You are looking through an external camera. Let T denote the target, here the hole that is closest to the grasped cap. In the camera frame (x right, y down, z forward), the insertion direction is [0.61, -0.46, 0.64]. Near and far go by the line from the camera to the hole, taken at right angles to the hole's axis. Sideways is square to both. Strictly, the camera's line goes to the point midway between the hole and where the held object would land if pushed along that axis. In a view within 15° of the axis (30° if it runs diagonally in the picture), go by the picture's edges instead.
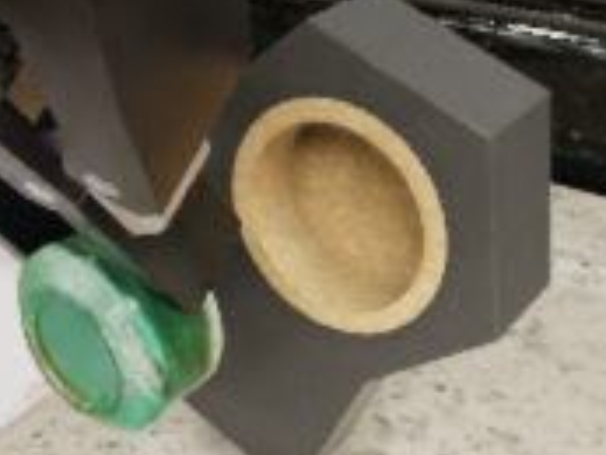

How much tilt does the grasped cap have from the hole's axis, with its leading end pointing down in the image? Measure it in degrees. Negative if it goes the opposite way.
1
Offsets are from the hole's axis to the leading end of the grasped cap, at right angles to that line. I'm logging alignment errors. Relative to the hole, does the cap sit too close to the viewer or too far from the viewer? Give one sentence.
It sits too far from the viewer.
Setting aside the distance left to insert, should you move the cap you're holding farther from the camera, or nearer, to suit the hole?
Nearer
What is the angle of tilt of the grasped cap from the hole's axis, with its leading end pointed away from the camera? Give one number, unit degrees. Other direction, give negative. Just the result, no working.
-1
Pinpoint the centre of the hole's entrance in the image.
(331, 221)
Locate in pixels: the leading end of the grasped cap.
(152, 301)
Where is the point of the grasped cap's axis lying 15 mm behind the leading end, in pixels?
(99, 335)
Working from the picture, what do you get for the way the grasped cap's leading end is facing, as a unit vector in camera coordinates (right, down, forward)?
[0.63, -0.45, 0.64]
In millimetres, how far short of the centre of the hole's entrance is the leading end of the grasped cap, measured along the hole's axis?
26.6 mm
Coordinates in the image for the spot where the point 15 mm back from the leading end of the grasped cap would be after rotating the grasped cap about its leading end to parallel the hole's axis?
(100, 336)
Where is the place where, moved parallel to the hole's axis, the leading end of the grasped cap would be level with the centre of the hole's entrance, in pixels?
(231, 249)
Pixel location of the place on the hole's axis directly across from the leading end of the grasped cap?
(252, 278)
